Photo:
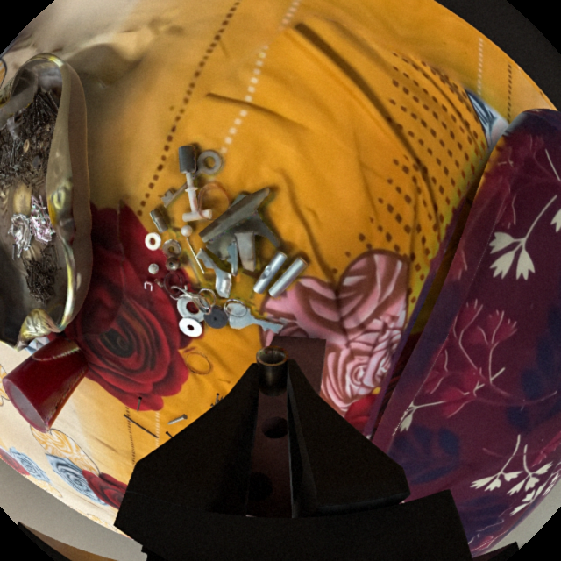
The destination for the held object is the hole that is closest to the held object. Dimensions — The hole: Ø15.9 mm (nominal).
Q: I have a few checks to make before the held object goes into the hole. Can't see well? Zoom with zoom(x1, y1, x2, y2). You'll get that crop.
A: zoom(230, 350, 360, 480)
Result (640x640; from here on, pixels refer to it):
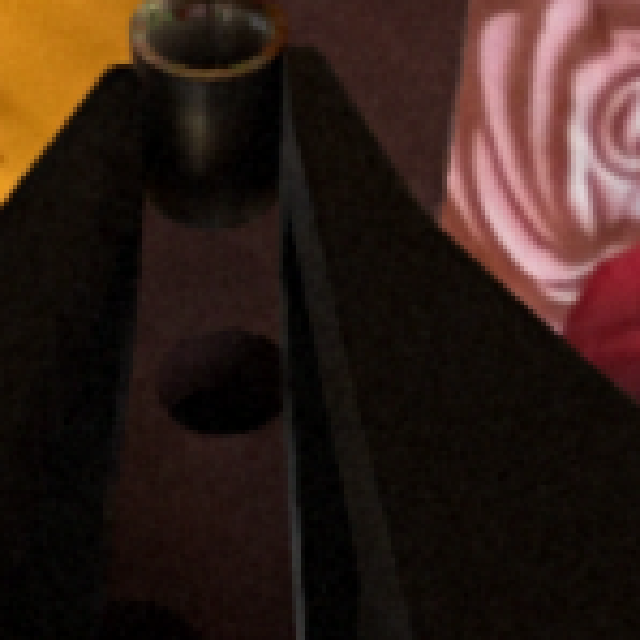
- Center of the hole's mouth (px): [224, 379]
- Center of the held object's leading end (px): [213, 177]
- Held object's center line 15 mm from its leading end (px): [210, 68]
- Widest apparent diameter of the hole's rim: 140 px
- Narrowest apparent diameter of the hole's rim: 106 px
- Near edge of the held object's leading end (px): [216, 230]
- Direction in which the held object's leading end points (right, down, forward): [0.00, 0.93, 0.37]
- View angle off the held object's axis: 44°
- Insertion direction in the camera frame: [0.03, 0.94, 0.34]
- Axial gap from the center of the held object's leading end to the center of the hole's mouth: 29.0 mm
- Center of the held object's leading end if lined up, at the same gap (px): [213, 210]

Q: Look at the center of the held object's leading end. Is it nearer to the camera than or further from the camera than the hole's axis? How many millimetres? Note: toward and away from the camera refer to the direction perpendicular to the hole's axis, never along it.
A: Further, 4.8 mm

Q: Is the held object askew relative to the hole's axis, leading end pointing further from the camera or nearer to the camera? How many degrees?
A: Further, 2°

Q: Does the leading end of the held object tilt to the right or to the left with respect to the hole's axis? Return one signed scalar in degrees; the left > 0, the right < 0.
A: 1
